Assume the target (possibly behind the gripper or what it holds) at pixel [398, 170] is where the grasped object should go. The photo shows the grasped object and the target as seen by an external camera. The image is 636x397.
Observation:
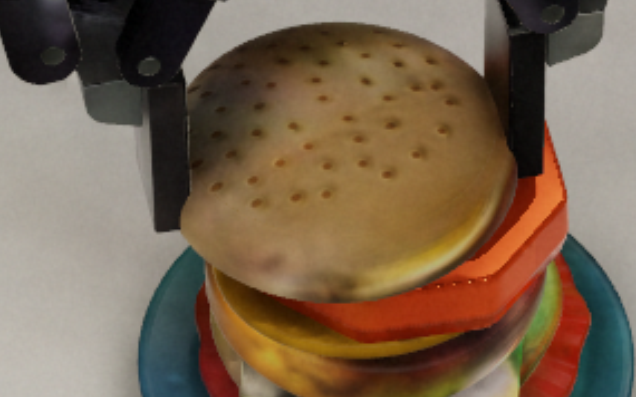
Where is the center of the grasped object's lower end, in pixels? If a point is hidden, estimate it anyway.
(338, 182)

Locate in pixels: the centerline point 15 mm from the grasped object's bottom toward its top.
(337, 124)

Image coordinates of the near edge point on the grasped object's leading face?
(334, 307)

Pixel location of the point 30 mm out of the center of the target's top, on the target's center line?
(401, 59)

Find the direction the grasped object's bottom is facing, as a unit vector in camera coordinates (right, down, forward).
[0.02, 0.74, 0.67]

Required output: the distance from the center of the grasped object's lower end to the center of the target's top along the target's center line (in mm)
3.0

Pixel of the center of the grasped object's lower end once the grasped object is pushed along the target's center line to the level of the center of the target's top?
(337, 193)

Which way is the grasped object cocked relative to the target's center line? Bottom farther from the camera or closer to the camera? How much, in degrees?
4° closer

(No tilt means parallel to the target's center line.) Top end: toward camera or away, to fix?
toward

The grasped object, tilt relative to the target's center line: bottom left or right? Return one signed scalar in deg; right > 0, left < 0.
+1

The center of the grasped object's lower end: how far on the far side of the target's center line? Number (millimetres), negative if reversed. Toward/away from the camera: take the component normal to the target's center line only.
-6.4
